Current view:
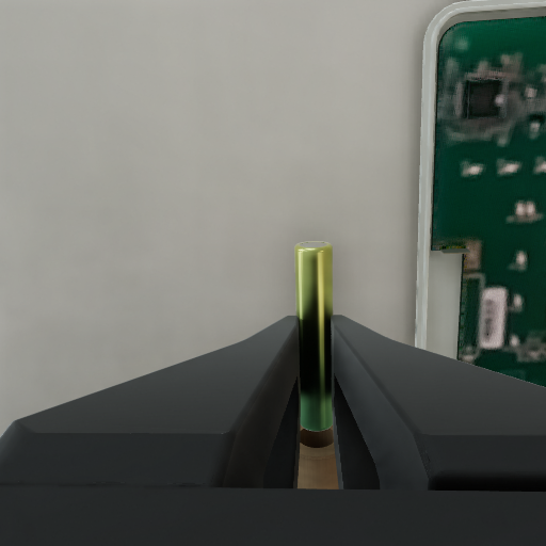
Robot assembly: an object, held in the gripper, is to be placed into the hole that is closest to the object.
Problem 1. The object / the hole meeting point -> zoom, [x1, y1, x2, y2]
[190, 316, 420, 546]
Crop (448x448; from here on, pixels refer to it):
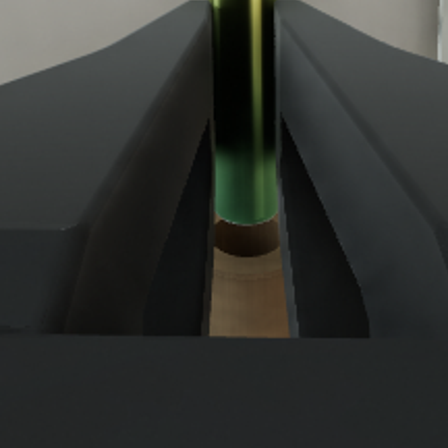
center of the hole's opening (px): [246, 234]
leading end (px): [246, 214]
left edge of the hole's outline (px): [209, 235]
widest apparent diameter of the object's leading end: 68 px
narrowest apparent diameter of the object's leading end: 37 px
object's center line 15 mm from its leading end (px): [244, 94]
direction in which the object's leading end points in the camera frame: [0.04, 0.97, 0.26]
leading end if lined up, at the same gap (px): [245, 189]
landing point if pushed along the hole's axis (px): [247, 260]
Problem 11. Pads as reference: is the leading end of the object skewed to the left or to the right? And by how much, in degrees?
0°
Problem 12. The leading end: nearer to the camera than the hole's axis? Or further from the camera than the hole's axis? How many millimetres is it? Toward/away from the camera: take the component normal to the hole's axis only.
5 mm nearer
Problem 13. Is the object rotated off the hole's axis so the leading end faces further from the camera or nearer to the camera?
nearer
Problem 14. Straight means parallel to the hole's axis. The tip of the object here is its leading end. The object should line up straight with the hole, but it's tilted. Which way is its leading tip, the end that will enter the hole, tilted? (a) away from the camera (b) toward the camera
b
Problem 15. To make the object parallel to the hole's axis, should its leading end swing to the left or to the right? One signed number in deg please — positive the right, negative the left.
1
